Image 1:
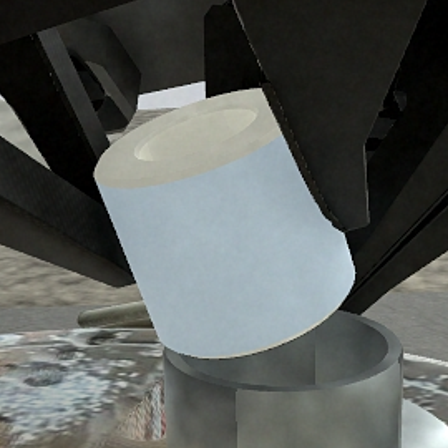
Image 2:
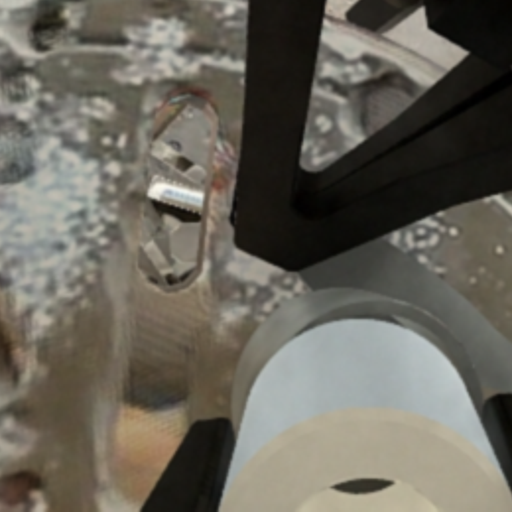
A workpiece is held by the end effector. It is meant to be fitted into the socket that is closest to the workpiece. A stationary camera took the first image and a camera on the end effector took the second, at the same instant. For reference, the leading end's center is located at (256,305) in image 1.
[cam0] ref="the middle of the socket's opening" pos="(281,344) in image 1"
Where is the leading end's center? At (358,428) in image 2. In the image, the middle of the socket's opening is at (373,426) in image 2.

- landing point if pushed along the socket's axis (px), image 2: (347,417)
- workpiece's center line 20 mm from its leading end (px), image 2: (364,503)
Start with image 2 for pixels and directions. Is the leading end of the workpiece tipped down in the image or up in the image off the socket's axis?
up
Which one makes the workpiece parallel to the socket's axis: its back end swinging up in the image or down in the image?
up
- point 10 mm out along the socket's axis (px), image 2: (395,444)
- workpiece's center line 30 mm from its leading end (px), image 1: (199,143)
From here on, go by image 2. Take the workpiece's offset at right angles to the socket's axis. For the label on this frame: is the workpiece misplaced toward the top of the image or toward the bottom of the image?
Top
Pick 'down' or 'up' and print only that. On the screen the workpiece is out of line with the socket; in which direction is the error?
up
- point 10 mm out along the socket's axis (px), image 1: (281,287)
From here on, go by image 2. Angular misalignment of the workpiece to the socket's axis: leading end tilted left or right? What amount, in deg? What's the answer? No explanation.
right, 15 degrees
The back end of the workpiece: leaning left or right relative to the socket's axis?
left
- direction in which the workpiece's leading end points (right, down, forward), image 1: [0.33, 0.86, 0.40]
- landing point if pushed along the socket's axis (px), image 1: (257,339)
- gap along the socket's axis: 6.0 mm
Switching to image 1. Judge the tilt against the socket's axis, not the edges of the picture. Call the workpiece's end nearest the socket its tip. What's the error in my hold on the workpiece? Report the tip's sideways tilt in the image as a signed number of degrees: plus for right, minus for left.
16°
